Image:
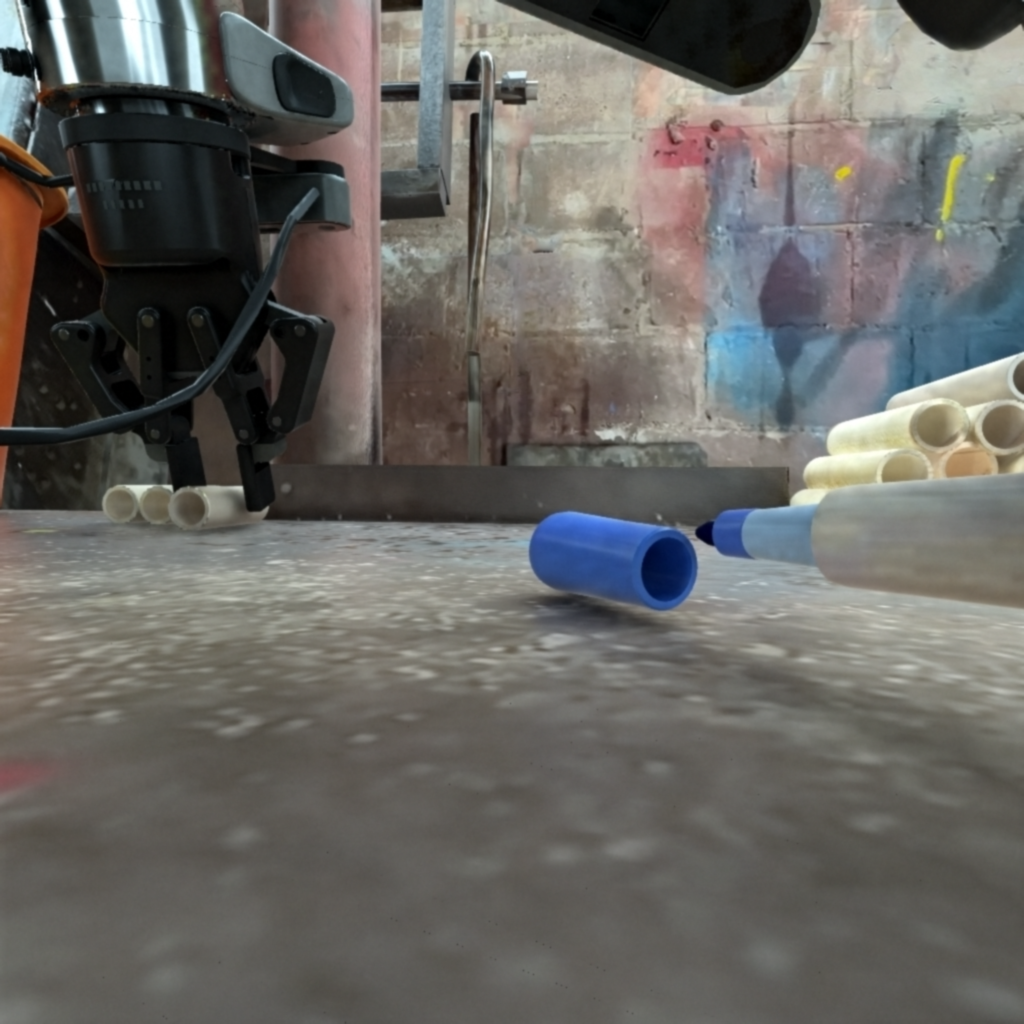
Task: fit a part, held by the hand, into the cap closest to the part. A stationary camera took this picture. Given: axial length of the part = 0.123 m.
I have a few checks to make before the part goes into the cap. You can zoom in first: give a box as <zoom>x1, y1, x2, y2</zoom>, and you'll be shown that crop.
<zoom>560, 410, 850, 700</zoom>
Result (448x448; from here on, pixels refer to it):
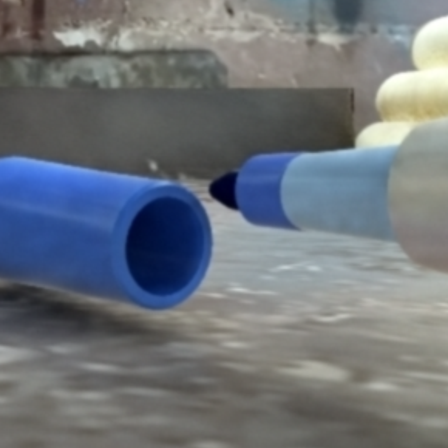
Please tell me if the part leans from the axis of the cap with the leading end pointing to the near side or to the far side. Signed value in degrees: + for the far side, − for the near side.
-0.8
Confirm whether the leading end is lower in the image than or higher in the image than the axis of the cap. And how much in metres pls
0.007 m higher
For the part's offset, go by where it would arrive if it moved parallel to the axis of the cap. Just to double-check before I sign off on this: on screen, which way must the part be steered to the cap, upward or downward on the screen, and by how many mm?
Downward, 7 mm
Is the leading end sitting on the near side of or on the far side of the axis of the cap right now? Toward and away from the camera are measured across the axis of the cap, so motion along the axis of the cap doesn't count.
Far side
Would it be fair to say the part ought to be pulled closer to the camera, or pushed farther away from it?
pulled
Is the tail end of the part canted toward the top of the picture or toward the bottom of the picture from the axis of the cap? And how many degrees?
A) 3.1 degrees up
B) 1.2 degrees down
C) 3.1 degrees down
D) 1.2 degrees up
A
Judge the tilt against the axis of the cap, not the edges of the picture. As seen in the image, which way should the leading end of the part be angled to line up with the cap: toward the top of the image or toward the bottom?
top
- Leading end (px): (213, 189)
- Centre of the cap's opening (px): (165, 246)
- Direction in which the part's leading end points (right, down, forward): [-0.47, 0.01, 0.88]
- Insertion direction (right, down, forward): [-0.45, -0.04, 0.89]
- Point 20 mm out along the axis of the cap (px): (303, 271)
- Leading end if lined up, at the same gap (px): (186, 250)
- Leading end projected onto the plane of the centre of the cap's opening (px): (191, 187)
